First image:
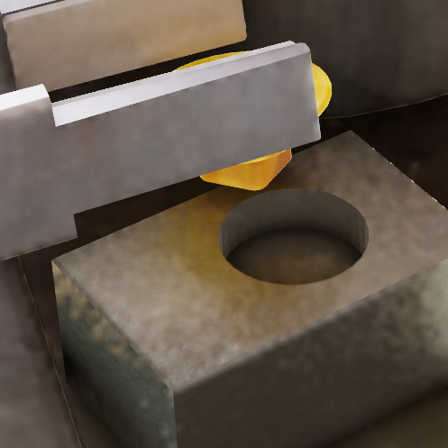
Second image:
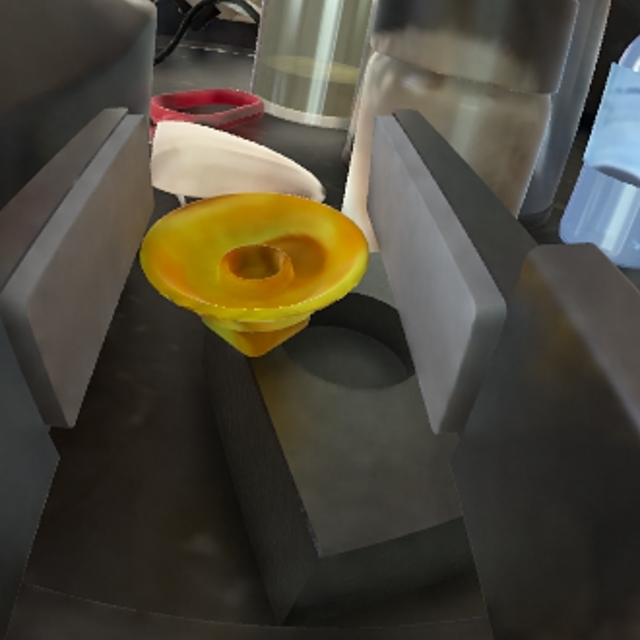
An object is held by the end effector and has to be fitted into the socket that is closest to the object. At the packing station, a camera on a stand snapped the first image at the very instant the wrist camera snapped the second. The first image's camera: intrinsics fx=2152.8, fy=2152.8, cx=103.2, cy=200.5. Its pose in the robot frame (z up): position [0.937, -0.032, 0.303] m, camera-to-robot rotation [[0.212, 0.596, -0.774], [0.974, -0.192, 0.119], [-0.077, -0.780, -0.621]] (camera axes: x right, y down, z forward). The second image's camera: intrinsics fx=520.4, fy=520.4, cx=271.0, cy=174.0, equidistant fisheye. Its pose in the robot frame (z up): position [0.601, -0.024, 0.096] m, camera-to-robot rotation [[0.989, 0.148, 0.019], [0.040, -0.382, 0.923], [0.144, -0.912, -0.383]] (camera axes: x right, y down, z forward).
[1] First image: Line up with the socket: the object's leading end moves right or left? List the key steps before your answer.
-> Bottom at (246, 168), socket at (293, 235)
Gap along the axis ≈ 3.6 mm
Pushed straight in, it lands at (246, 182)
Its miss has a component of 44.3 px left
Scale that way ≈ 5.04 px/mm
Offset = 44.3 / 5.04 = 8.8 mm
=> Right
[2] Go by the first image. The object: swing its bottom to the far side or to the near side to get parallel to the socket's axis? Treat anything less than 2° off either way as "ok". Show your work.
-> Bottom at (246, 168)
10 mm back along its center line: (240, 125)
If it were straight, that would be at (244, 128)
The difference has a component of 3.8 px to the far side
At about 3.01 px/mm, that's 3.8 / 3.01 = 1.3 mm
Its top leans asin(1.3 / 10) = 7° that way, so its bottom points to the near side
=> Far side
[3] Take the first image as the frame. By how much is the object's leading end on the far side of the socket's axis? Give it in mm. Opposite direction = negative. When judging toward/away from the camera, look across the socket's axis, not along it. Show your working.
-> The first image: bottom at (246, 168), socket at (293, 235)
The second image: bottom at (255, 321), socket at (351, 334)
Let g be the gap along the axis, d the offset away from the first image's camera, and s the offset to the right in the first image
s ≈ -8.8 mm
In the first image it looks 13.6 mm out along the axis: 0.77 g + 0.64 d + 0.01 s = 13.6
In the second image it looks -17.0 mm across the axis (right is positive): -1.0 d - 0.02 s = -17.0
Solving: g = 3.5 mm, d = 17.2 mm
=> 17.2
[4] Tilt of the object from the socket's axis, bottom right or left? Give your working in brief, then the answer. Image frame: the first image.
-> Bottom at (246, 168)
10 mm back along its center line: (240, 125)
If it were straight, that would be at (244, 128)
The difference has a component of 3.3 px left
At about 5.05 px/mm, that's 3.3 / 5.05 = 0.7 mm
Its top leans asin(0.7 / 10) = 4° that way, so its bottom points right
=> Right
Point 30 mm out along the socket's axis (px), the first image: (289, 111)
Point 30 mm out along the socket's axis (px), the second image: (391, 195)
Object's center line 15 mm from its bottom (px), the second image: (254, 252)
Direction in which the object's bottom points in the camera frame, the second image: [-0.01, 0.91, 0.41]
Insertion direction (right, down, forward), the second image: [-0.14, 0.91, 0.38]
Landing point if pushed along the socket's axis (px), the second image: (253, 336)
